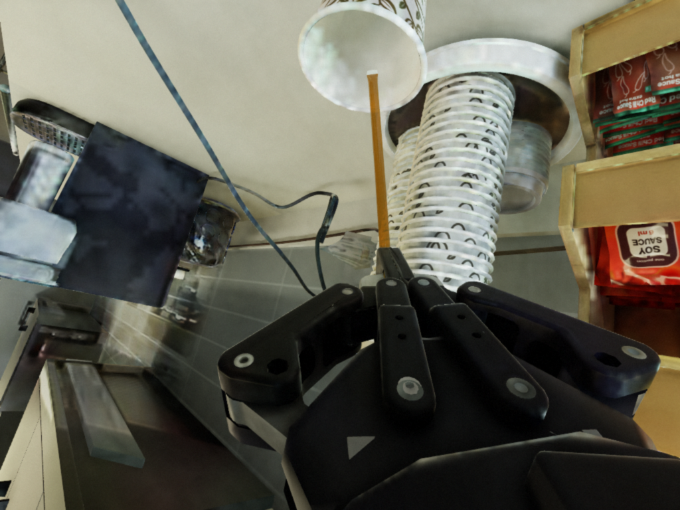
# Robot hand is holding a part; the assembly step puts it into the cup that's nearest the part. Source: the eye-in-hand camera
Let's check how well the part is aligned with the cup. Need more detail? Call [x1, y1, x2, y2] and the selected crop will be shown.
[240, 0, 510, 270]
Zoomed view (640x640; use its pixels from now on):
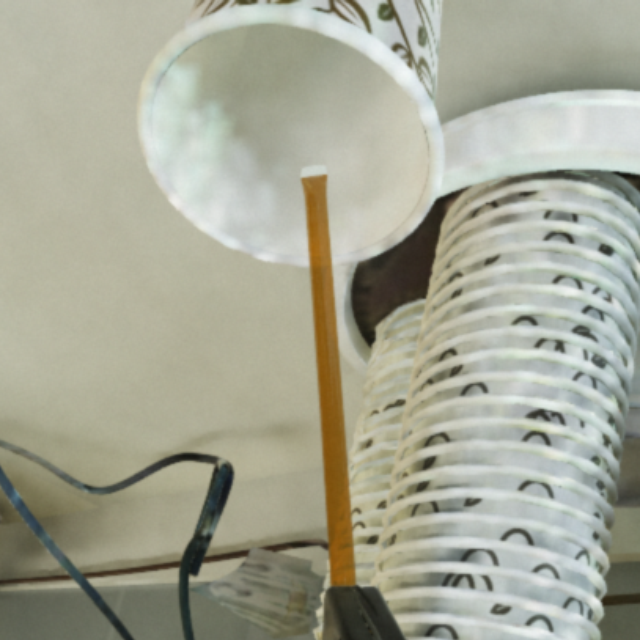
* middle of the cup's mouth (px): (285, 165)
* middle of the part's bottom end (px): (313, 165)
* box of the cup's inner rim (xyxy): [147, 27, 431, 263]
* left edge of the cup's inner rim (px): (146, 125)
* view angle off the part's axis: 44°
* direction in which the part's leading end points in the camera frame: [-0.03, -0.96, 0.28]
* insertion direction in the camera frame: [0.22, -0.95, 0.22]
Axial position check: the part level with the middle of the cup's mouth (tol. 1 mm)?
no
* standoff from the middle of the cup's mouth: 4 mm
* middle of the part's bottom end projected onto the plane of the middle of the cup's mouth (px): (315, 154)
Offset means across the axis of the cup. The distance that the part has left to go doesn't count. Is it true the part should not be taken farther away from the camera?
No
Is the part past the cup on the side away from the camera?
No
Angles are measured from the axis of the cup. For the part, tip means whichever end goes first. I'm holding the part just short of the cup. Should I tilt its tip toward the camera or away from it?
Toward the camera.
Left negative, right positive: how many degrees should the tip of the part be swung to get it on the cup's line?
14°
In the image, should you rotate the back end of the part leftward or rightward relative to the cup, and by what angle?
Leftward, 14°
